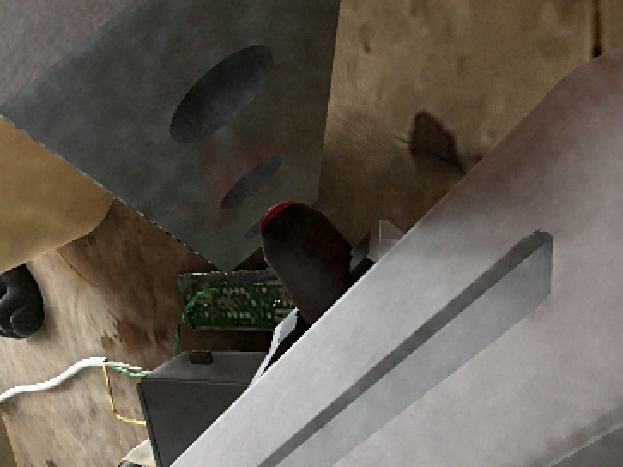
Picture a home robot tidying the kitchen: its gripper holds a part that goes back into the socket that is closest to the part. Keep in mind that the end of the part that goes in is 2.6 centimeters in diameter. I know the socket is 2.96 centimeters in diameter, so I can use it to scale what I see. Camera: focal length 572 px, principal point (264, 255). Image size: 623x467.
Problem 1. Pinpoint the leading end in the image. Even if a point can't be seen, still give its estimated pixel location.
(274, 210)
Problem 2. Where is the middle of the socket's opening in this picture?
(252, 182)
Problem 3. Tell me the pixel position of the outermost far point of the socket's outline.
(258, 190)
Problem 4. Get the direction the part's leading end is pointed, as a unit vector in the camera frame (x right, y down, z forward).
[-0.54, -0.75, 0.37]
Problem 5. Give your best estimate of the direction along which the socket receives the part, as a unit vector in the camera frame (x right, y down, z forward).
[-0.63, -0.76, 0.14]
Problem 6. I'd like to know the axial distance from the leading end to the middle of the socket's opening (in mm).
13
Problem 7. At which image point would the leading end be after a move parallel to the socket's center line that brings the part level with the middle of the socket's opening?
(251, 182)
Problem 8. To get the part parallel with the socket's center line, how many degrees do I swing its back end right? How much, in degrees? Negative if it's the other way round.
3
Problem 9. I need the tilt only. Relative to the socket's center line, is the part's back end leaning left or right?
left
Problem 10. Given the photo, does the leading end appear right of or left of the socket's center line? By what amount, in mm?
0 mm
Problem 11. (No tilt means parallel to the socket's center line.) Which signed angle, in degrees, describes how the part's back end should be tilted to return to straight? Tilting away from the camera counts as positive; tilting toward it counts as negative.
+14°
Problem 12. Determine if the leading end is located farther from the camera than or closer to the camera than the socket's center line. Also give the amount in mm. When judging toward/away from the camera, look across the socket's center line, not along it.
Hard to tell from this view: somewhere between 7 mm closer and 4 mm farther. A closer look or another angle would help.
